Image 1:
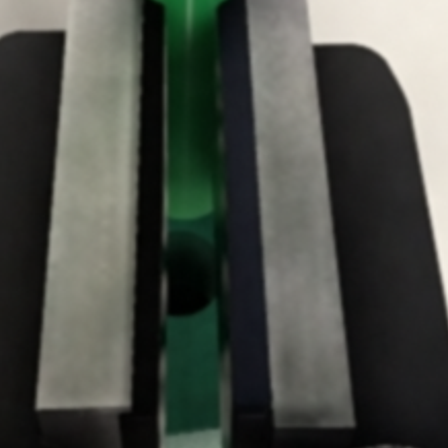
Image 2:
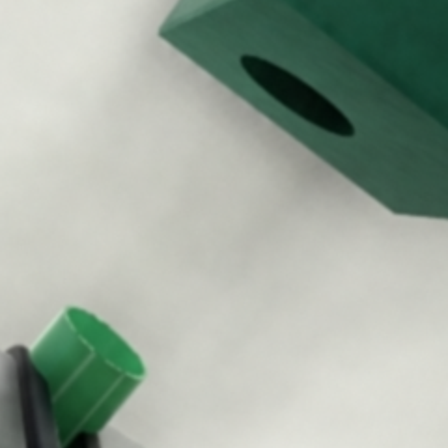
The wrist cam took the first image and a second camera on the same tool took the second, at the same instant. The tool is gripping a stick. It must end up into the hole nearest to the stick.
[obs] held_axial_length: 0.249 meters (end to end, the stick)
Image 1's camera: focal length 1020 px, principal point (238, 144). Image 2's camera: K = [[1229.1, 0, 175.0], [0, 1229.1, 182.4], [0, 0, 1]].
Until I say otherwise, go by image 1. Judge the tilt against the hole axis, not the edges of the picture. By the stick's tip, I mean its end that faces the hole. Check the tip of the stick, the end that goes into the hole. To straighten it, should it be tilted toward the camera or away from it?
Away from it
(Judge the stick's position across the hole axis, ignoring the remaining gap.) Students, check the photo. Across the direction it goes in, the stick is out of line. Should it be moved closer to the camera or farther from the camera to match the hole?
Closer
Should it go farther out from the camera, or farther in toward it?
Farther in toward the camera, 2.5 mm.
